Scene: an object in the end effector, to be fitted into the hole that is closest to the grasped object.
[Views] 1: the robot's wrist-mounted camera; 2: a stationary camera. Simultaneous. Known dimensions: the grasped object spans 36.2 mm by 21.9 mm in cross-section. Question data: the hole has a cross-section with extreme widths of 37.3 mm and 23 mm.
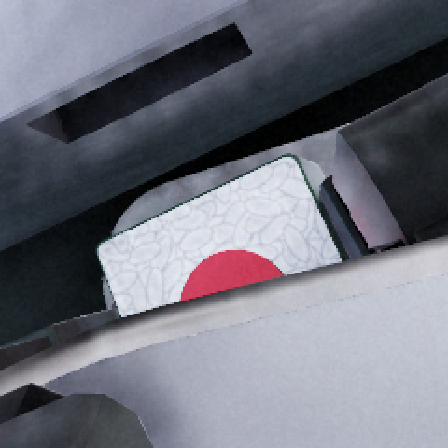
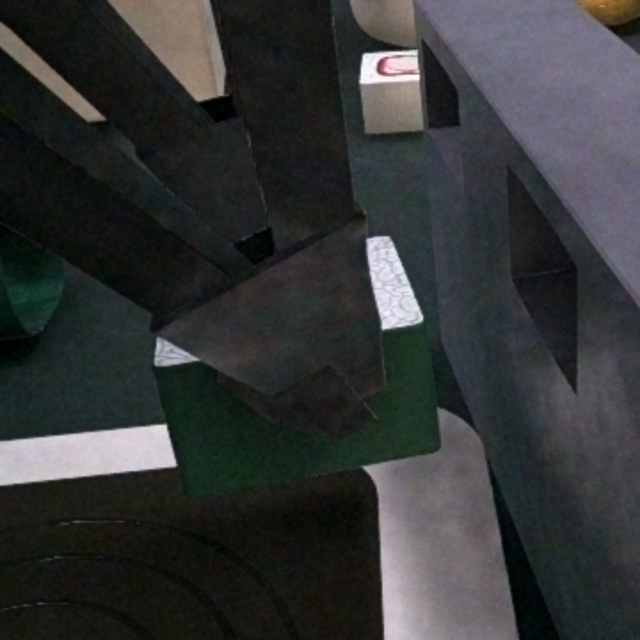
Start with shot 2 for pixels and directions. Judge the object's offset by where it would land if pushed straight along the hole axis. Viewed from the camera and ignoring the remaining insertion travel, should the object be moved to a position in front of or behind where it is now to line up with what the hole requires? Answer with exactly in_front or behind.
in_front
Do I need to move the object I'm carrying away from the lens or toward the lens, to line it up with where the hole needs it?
I need to move it toward the lens.
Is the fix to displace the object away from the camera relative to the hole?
No
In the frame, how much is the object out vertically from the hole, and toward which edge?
6.4 mm, toward the bottom edge
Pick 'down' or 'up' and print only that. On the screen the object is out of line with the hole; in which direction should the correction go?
up
